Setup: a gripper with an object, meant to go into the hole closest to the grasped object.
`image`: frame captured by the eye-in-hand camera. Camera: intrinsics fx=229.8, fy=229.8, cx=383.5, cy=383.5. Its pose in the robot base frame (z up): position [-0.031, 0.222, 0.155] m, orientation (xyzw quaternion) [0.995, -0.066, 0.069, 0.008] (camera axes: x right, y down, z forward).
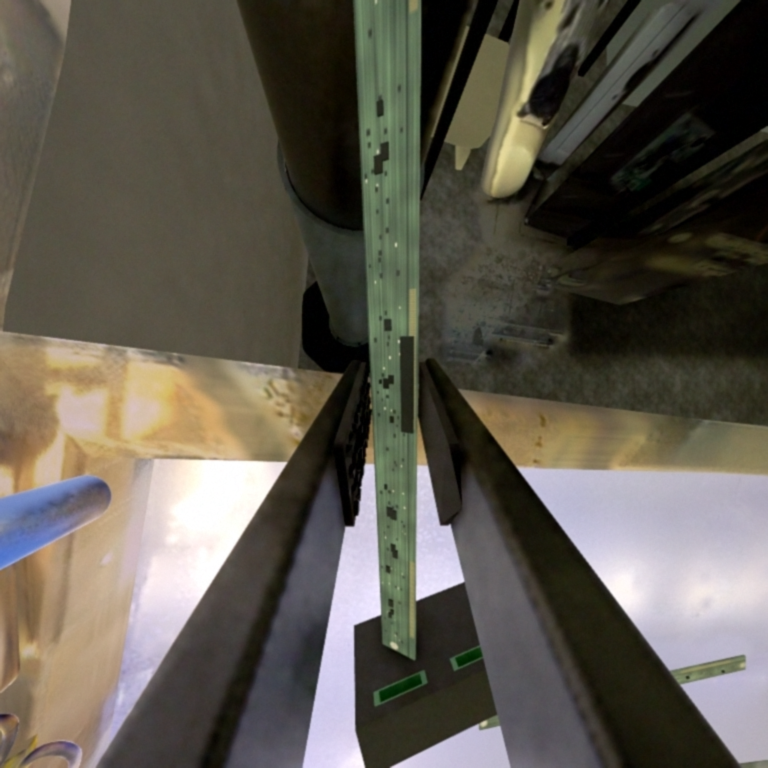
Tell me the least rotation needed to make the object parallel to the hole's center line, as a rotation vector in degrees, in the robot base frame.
[-14, -2, 10]
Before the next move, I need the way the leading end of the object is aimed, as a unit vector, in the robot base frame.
[-0.06, -0.97, -0.24]
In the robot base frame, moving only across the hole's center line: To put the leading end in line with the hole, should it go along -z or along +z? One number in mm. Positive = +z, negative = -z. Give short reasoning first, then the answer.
Move right ≈ -3.8 mm, along [0.99, 0.11, -0.10]
Move farther from the camera ≈ -12.2 mm, along [-0.10, -0.01, -1.00]
z: -3.8 × -0.1 + -12.2 × -1.0 = 12.6 mm
Answer: 12.6
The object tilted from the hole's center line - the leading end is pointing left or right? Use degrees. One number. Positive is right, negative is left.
-8
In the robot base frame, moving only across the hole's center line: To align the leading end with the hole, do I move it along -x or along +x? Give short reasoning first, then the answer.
Move right ≈ -3.8 mm, along [0.99, 0.11, -0.10]
Move farther from the camera ≈ -12.2 mm, along [-0.10, -0.01, -1.00]
x: -3.8 × 0.99 + -12.2 × -0.1 = -2.5 mm
Answer: -x
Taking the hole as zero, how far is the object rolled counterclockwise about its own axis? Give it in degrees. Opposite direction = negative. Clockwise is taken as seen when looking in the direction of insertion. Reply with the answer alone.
-32
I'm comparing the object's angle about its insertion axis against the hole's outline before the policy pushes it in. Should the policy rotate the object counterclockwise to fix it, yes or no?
Yes.
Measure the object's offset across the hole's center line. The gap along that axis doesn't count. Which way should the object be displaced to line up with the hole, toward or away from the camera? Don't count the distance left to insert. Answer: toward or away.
toward
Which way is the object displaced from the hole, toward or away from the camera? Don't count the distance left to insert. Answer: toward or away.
away
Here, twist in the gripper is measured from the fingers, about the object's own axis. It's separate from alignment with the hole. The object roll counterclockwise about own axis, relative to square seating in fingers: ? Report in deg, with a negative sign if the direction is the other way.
-20
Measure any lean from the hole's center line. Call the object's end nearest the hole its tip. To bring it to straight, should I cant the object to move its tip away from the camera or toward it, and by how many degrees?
Tip toward the camera, 15°
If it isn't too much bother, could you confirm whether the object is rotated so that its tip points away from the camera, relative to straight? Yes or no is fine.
Yes
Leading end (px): [398, 650]
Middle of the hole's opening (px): [400, 687]
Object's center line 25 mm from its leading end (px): [397, 619]
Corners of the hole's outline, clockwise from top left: [378, 691], [419, 673], [422, 683], [379, 703]
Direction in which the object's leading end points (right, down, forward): [0.03, 0.97, 0.25]
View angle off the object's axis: 26°
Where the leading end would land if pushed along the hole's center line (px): [400, 657]
